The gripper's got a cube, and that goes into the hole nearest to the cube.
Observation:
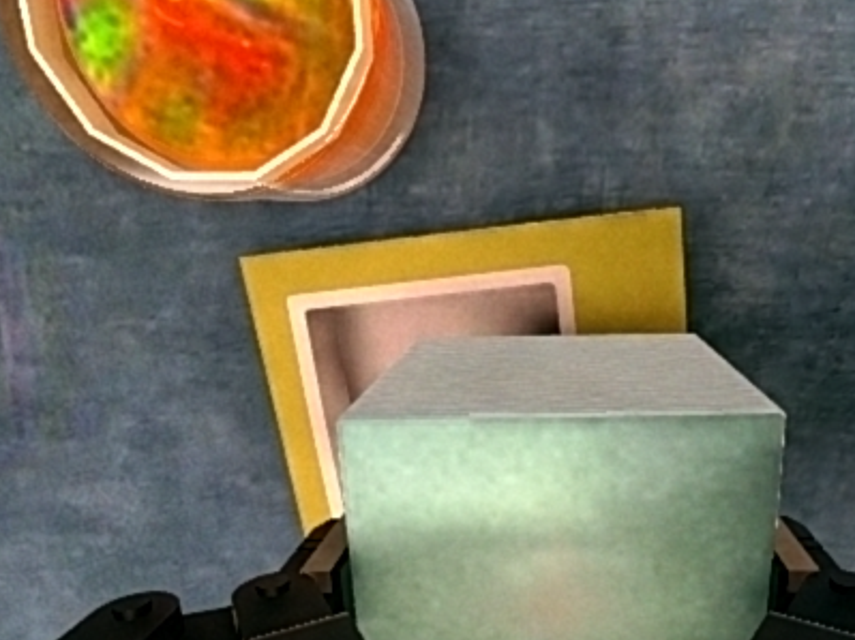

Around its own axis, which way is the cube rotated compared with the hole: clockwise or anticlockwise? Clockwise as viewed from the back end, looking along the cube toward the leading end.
clockwise
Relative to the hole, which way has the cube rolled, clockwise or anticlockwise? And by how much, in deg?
5.5° clockwise
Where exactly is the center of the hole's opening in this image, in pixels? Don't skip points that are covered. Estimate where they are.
[447, 420]
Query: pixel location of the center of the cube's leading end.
[556, 468]
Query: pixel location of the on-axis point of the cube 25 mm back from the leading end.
[556, 505]
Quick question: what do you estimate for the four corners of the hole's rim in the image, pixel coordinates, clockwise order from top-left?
[300, 309], [555, 281], [580, 520], [351, 543]
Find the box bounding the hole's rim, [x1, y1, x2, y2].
[300, 281, 580, 543]
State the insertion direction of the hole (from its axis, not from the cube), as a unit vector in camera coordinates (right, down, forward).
[0.00, -0.30, 0.95]
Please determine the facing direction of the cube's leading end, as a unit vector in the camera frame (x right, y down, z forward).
[0.01, -0.29, 0.96]
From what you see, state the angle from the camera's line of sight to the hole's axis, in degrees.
18.4
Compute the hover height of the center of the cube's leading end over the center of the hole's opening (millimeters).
26
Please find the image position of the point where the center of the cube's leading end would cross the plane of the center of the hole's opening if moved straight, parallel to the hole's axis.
[556, 439]
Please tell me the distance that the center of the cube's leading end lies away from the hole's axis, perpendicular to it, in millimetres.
33
